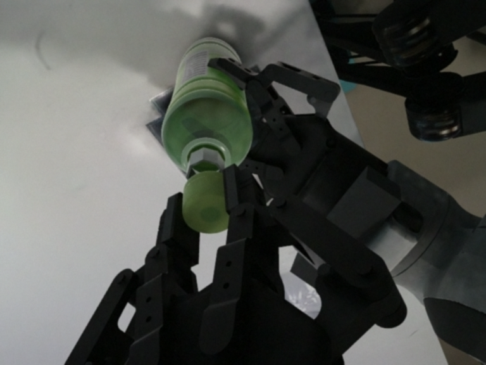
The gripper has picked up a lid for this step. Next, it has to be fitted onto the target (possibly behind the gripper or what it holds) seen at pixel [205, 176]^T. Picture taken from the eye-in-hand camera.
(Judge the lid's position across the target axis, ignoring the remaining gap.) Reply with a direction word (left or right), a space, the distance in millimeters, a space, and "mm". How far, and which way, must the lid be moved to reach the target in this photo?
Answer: left 3 mm
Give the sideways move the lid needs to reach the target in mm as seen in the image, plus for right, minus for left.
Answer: -3 mm
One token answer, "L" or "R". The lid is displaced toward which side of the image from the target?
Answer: R
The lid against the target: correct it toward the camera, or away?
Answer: away
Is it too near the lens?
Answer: Yes
